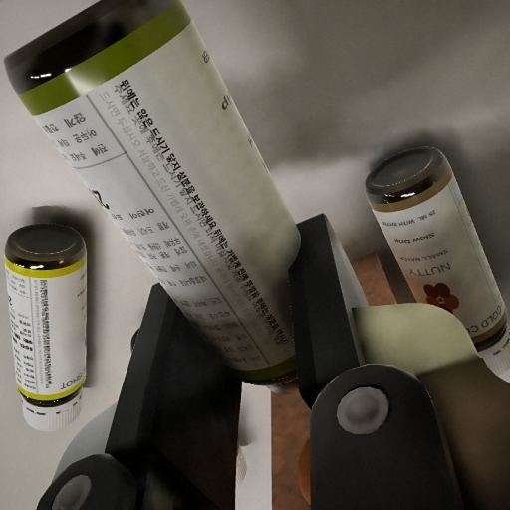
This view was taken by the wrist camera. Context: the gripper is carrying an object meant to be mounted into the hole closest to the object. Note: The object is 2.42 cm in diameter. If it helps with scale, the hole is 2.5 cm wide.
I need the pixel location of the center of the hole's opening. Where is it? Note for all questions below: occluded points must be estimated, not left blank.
(352, 459)
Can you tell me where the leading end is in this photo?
(296, 360)
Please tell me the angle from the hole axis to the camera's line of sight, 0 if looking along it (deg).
39
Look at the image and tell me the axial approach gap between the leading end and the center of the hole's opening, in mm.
23
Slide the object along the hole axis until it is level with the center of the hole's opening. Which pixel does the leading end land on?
(337, 434)
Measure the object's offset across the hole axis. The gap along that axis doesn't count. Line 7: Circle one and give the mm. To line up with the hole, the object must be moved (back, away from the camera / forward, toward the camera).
Forward, toward the camera, 8 mm
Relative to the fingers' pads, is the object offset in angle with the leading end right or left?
Left
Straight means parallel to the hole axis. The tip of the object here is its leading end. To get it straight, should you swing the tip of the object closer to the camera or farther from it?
closer
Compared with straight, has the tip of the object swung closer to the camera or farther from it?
farther
